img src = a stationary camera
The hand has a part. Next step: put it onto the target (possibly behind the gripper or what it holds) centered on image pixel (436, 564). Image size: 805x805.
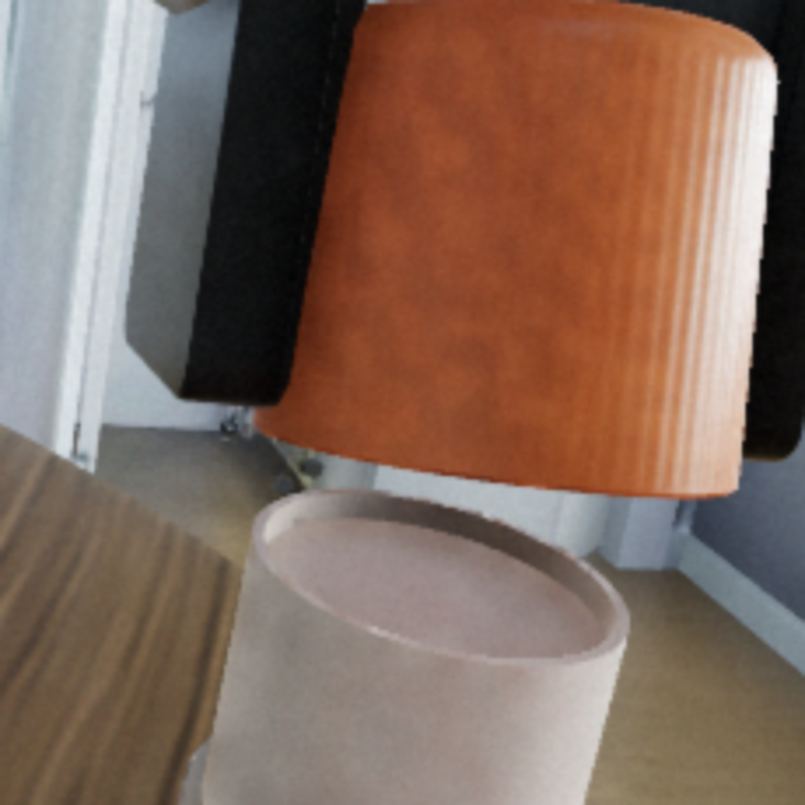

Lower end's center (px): (483, 453)
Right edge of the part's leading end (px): (733, 487)
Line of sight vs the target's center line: 67 degrees
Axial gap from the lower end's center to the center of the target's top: 9 mm
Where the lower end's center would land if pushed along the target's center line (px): (451, 588)
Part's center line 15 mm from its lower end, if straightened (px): (540, 209)
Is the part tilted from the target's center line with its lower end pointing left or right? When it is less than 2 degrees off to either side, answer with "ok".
Right
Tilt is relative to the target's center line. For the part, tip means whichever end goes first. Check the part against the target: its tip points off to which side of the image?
Right
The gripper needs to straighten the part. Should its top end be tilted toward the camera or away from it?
toward
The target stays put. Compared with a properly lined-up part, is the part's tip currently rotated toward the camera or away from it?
The tip is rotated 12° toward the camera.
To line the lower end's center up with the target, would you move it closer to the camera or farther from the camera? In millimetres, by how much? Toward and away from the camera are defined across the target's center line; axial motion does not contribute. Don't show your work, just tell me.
3 mm farther
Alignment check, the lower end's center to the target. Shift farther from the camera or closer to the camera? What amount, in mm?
3 mm farther
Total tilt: 14 degrees
